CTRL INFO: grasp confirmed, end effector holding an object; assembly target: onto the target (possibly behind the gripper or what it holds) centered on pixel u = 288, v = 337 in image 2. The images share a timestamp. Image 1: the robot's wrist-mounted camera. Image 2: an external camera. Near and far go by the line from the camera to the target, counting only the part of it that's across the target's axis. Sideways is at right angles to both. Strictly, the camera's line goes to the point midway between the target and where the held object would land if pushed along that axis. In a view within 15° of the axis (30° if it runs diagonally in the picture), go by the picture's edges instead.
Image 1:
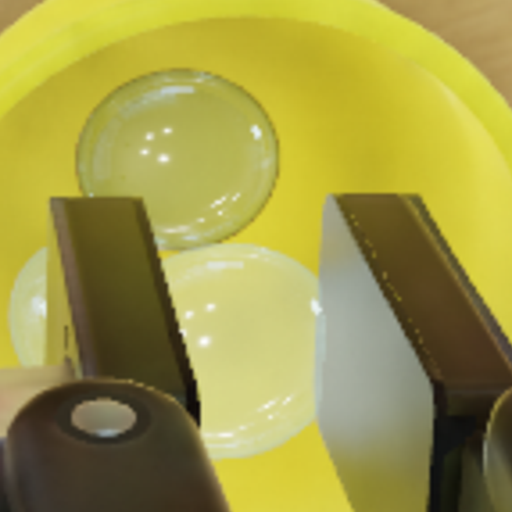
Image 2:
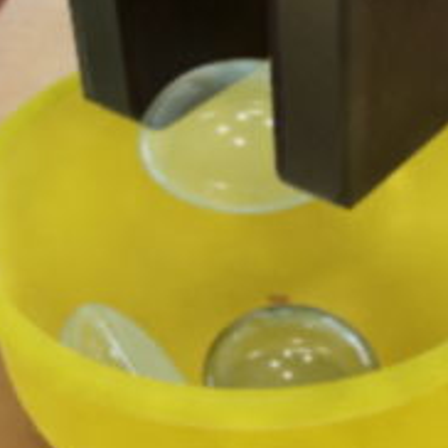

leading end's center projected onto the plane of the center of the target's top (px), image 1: (176, 216)
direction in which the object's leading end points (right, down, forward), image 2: [-0.06, 0.71, 0.70]
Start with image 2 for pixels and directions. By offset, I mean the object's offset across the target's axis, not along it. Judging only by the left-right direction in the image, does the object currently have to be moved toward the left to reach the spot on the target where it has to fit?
No
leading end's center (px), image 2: (249, 160)
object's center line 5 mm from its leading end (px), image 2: (246, 116)
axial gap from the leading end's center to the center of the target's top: 26 mm
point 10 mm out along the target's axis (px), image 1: (201, 229)
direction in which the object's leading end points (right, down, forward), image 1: [-0.03, -0.40, 0.92]
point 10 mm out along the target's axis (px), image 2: (284, 268)
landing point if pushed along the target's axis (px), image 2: (265, 351)
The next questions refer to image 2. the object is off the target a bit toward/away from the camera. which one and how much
toward, 2 mm
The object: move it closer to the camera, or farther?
Farther
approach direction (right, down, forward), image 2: [-0.06, 0.71, 0.70]
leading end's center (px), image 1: (218, 338)
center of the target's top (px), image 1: (186, 186)
